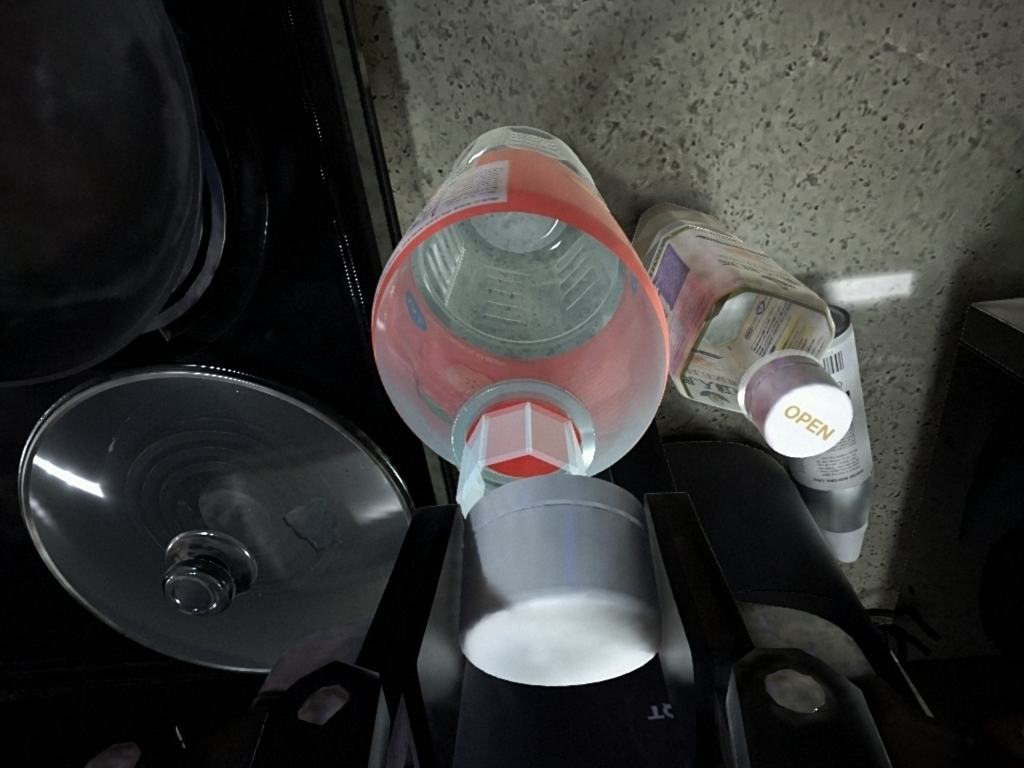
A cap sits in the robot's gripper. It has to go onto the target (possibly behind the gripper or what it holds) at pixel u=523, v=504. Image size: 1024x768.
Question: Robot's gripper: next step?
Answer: Swing the cap's tail end 15° towards the camera, pivoting on its leading end. Shift the cap 6 mm left and 4 mm away from the camera. Then push it straight on.
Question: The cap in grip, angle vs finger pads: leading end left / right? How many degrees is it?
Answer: Left, 1°
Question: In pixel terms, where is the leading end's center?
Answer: [555, 529]
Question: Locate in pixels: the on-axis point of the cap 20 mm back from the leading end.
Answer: [564, 646]
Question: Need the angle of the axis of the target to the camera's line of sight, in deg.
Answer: 39°
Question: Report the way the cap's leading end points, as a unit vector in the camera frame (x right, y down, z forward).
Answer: [-0.01, -0.68, 0.74]
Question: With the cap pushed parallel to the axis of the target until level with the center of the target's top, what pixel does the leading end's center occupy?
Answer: [551, 485]
